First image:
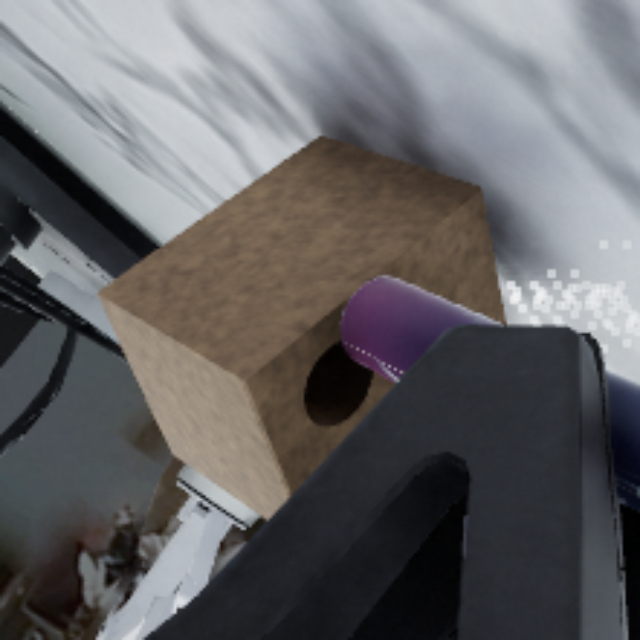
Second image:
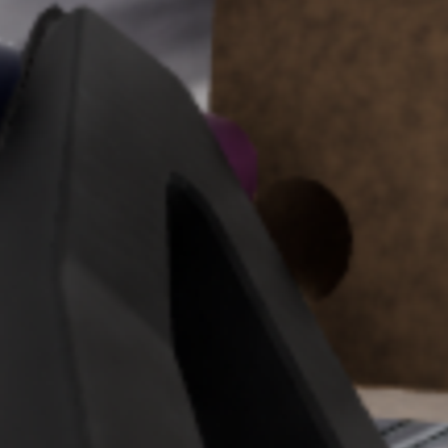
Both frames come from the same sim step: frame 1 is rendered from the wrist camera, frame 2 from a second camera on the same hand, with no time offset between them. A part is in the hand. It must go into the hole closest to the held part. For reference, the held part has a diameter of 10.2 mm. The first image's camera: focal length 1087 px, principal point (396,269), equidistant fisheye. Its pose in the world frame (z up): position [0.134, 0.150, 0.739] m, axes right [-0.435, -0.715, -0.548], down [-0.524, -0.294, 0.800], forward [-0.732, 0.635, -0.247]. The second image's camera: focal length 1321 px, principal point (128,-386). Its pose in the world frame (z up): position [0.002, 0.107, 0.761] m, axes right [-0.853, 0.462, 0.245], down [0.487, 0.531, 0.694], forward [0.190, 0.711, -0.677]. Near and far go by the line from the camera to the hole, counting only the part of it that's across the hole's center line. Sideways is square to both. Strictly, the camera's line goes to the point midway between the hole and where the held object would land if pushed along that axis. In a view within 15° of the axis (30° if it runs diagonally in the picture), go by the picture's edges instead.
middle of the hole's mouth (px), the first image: (339,383)
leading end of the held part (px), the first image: (373,318)
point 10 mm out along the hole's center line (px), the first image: (402,416)
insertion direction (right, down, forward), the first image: [-0.71, -0.29, 0.63]
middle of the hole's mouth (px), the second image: (295,240)
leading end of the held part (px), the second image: (214,175)
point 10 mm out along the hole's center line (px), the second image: (251,217)
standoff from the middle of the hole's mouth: 2.7 mm
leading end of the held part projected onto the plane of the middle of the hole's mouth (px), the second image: (226,181)
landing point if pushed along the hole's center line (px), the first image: (356,310)
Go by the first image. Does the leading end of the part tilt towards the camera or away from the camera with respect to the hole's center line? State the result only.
away
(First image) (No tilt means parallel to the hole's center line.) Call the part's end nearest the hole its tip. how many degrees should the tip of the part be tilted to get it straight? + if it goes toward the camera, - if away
+7°
